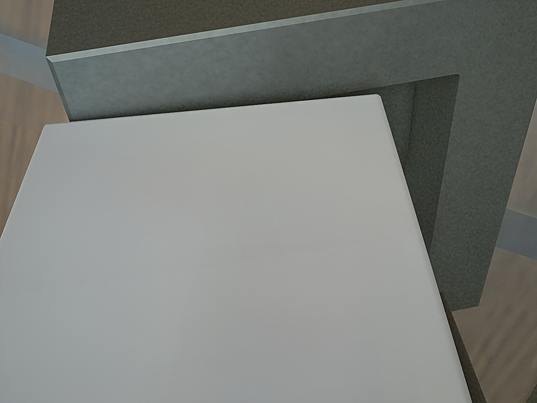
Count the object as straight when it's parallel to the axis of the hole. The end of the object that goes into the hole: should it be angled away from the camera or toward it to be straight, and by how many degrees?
Toward the camera, 1.7°
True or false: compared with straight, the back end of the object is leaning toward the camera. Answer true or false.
true
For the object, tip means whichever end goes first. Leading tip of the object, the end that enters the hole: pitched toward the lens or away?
Away
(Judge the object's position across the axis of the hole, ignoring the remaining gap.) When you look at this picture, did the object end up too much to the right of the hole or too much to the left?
left
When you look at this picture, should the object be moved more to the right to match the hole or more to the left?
right
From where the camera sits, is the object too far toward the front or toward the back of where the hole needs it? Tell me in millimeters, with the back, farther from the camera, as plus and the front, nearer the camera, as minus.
-8.1 mm
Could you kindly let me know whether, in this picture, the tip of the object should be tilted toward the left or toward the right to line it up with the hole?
The tip should be tilted toward the left.
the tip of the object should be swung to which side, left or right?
left
